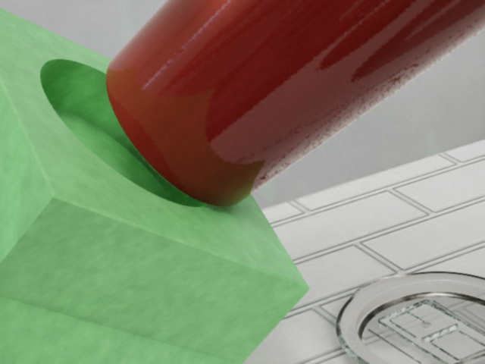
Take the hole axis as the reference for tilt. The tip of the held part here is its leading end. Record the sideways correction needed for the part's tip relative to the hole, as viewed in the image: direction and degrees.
Right, 8°
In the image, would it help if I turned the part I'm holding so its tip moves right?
Yes
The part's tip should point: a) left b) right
b
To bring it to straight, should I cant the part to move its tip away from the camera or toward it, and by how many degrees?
Tip toward the camera, 8°
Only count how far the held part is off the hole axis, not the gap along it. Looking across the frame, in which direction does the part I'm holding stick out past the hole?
To the right.
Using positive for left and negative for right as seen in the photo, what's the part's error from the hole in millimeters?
-12.6 mm
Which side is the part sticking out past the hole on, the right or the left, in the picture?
right
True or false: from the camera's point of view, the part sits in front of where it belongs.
False
